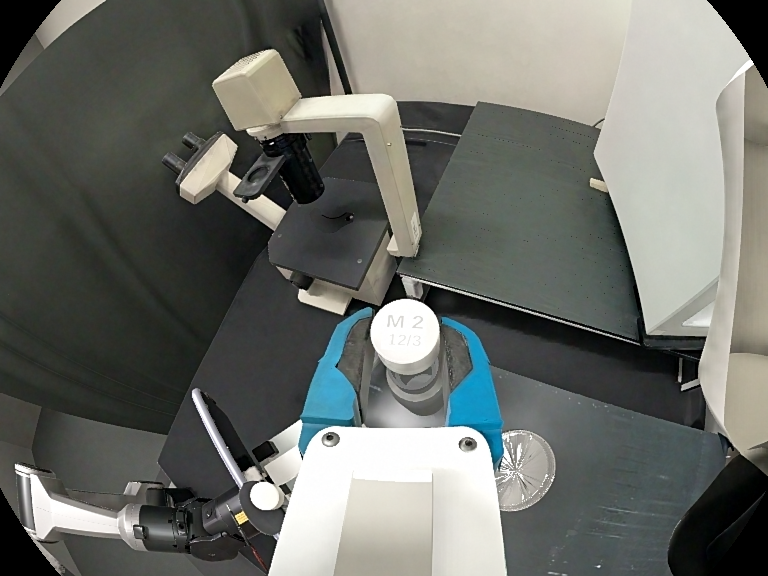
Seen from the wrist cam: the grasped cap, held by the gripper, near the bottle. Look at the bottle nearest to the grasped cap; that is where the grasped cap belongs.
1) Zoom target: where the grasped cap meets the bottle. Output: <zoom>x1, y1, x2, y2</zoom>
<zoom>320, 290, 480, 450</zoom>
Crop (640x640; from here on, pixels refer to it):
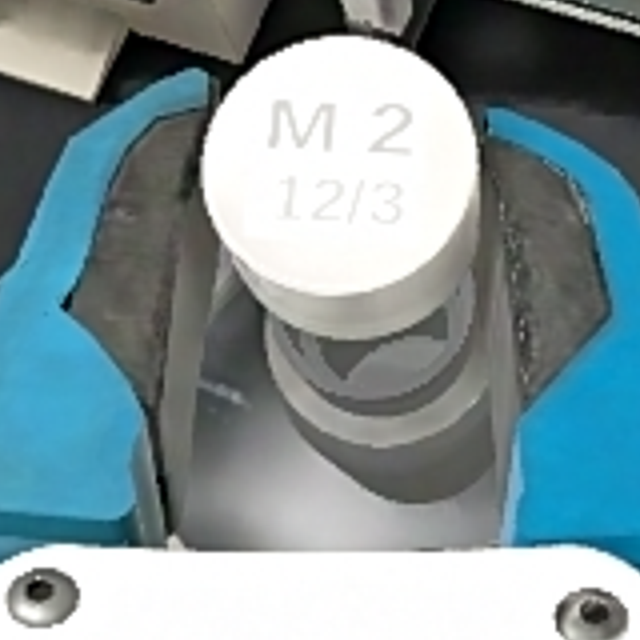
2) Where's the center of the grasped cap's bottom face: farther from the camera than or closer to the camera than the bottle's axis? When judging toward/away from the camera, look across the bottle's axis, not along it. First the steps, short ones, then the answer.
Leading end at [354, 215], bottle at [369, 296]
Gap along the axis ≈ 9.8 mm
Pushed straight on, it lands at [360, 231]
Its miss has a component of 63.8 px farther from the camera
Scale that way ≈ 5.66 px/mm
Offset = 63.8 / 5.66 = 11.3 mm
Final answer: farther
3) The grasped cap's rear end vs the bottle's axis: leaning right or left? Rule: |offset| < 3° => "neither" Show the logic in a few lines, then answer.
Leading end at [354, 215]
20 mm back along its center line: [342, 175]
If it were straight, that would be at [340, 175]
The difference has a component of 1.7 px right
At about 6.8 px/mm, that's 1.7 / 6.8 = 0.2 mm
Its rear end leans asin(0.2 / 20) = 1° that way, so its leading end points left
Final answer: neither
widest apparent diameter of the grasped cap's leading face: 254 px
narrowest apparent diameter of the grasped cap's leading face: 239 px
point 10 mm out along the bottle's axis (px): [364, 282]
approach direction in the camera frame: [0.18, 0.46, 0.87]
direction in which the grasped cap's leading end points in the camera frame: [0.17, 0.46, 0.87]
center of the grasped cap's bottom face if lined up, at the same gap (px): [364, 282]
